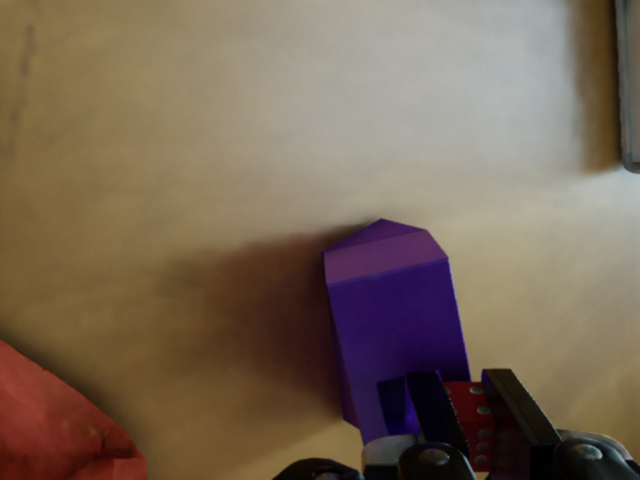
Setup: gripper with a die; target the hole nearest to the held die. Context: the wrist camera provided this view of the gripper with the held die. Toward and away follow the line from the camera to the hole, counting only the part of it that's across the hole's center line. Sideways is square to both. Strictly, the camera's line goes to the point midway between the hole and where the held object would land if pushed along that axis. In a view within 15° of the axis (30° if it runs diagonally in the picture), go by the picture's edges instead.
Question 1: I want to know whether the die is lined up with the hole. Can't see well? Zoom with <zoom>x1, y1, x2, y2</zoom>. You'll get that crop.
<zoom>350, 260, 570, 480</zoom>
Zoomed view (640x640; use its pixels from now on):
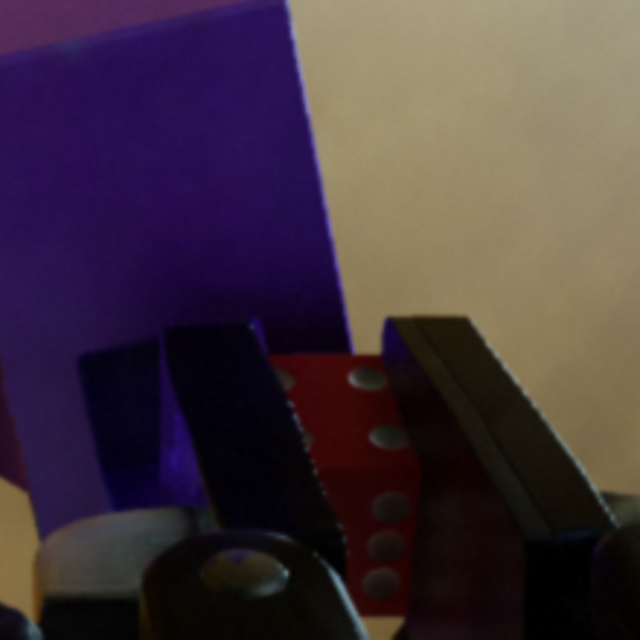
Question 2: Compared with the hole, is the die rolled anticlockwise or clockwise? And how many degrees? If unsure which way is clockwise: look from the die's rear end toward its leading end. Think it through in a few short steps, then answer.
Across its leading end, its midline runs from (210, 425) to (389, 424)
Matched to the hole, that would run from (211, 441) to (389, 407)
So it's rolled about 13° clockwise
Answer: Clockwise, 13°
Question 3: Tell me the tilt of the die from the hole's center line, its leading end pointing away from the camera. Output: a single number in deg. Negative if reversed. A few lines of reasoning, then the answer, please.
Leading end at (300, 424)
10 mm back along its center line: (325, 506)
If it were straight, that would be at (325, 483)
The difference has a component of 22.9 px further from the camera
At about 11.82 px/mm, that's 22.9 / 11.82 = 1.9 mm
Its rear end leans asin(1.9 / 10) = 11° that way, so its leading end points nearer to the camera
Answer: -11
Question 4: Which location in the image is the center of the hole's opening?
(184, 420)
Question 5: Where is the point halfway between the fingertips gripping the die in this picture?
(307, 434)
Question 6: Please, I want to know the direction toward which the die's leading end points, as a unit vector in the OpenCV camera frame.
[-0.02, -0.41, 0.91]
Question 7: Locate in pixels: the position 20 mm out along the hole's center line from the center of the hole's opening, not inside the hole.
(223, 540)
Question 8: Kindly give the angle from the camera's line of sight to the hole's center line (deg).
27°
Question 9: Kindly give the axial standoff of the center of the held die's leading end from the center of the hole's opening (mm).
3.7 mm
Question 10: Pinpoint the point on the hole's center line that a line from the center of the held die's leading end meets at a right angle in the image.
(191, 440)
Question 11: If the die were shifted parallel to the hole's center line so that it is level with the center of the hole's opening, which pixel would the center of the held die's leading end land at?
(291, 404)
